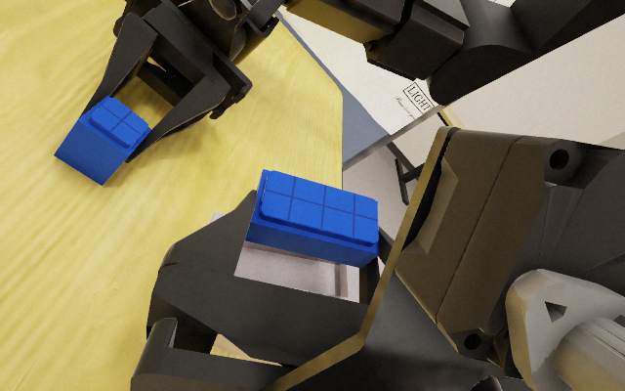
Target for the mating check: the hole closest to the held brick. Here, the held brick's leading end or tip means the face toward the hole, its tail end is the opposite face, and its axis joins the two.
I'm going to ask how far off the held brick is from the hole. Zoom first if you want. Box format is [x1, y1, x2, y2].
[200, 141, 450, 391]
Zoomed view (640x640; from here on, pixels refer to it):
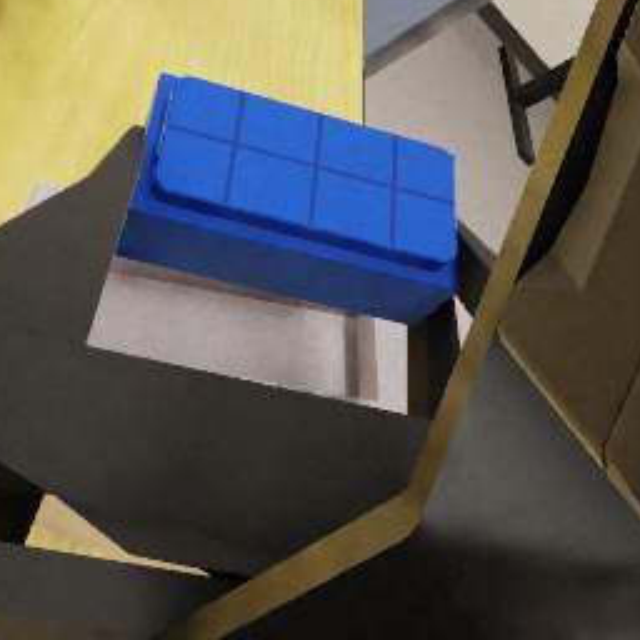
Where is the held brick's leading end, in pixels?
(277, 224)
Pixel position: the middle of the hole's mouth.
(240, 313)
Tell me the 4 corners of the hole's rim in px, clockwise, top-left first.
(114, 233), (372, 283), (379, 402), (81, 349)
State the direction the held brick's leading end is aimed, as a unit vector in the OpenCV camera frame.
[-0.32, 0.53, 0.78]
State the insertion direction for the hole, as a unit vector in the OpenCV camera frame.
[-0.24, 0.76, 0.60]
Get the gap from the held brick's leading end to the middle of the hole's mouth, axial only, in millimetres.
37.6 mm
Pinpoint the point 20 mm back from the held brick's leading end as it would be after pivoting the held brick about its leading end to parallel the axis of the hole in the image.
(300, 152)
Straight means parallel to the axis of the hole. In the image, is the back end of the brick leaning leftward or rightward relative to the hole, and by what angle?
Rightward, 9°
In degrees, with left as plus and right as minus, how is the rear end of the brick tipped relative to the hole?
-9°
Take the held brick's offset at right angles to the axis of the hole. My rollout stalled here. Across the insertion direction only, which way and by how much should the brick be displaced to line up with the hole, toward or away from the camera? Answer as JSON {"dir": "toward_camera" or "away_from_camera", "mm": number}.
{"dir": "away_from_camera", "mm": 6.3}
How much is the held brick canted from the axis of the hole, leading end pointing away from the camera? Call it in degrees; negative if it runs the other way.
15
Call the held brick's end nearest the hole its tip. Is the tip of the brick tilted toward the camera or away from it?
away
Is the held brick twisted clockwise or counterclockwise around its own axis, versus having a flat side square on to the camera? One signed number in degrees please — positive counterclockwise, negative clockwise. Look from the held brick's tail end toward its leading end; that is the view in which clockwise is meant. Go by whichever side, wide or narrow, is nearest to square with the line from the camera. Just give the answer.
23
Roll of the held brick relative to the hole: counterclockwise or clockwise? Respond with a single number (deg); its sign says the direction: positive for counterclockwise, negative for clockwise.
1
